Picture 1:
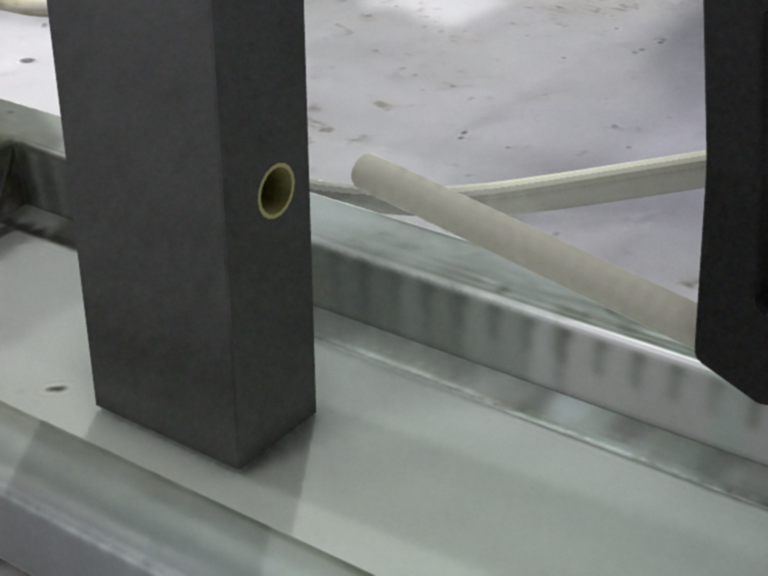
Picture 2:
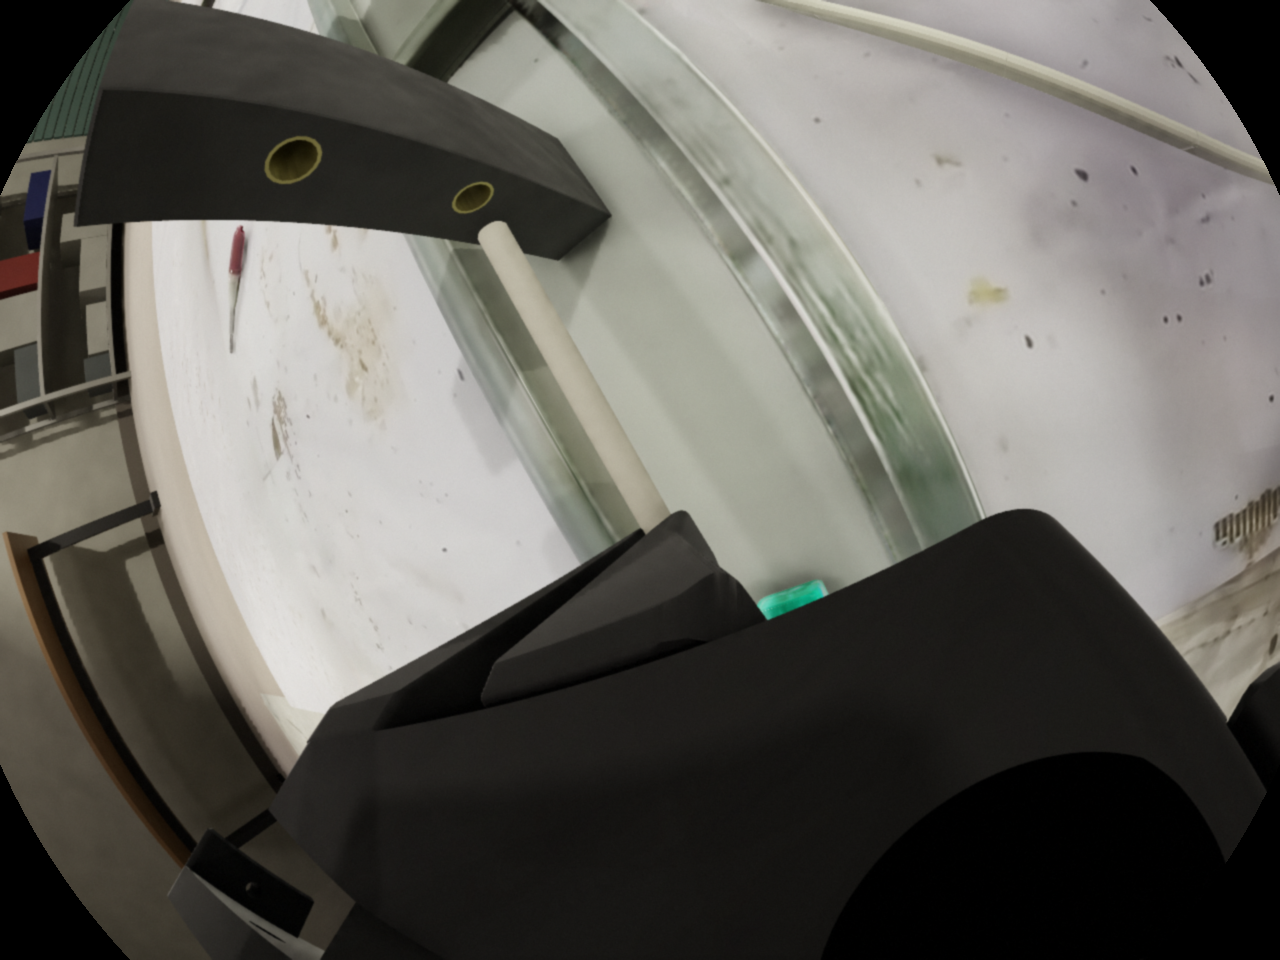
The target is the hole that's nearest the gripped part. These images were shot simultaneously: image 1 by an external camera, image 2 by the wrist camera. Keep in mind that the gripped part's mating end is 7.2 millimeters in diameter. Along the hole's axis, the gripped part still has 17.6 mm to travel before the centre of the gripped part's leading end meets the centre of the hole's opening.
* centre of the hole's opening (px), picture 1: (276, 190)
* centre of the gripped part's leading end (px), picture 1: (361, 169)
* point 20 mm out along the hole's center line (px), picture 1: (358, 216)
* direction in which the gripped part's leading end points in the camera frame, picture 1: [-0.77, -0.40, 0.49]
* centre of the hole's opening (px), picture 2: (473, 197)
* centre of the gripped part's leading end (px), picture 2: (491, 229)
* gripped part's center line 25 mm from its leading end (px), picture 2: (542, 321)
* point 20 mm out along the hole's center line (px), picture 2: (504, 254)
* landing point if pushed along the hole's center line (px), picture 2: (462, 179)
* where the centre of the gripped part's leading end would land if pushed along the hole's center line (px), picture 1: (289, 147)
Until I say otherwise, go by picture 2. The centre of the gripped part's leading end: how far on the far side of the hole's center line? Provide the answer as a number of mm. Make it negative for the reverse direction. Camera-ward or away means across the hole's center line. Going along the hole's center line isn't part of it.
-8.8
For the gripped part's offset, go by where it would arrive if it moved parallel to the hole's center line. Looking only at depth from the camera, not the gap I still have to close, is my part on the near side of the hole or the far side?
It's on the near side.
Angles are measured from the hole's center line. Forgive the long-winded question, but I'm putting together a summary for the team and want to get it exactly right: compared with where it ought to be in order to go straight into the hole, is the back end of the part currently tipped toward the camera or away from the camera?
Away
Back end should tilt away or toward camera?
toward
